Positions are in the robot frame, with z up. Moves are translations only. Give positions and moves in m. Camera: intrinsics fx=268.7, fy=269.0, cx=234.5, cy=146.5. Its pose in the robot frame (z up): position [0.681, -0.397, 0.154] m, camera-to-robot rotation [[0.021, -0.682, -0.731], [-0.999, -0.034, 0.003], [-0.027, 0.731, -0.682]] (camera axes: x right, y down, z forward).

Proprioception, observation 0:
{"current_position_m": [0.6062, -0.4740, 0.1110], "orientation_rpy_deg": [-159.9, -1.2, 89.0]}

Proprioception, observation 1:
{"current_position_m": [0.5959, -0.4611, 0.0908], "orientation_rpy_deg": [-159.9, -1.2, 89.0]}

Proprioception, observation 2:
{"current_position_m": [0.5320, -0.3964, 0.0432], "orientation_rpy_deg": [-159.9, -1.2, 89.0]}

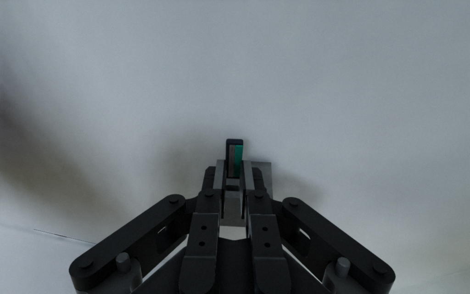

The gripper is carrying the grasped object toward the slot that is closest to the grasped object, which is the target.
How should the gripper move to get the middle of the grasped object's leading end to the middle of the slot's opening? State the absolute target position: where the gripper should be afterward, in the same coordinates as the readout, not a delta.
[0.5106, -0.3962, 0.0391]
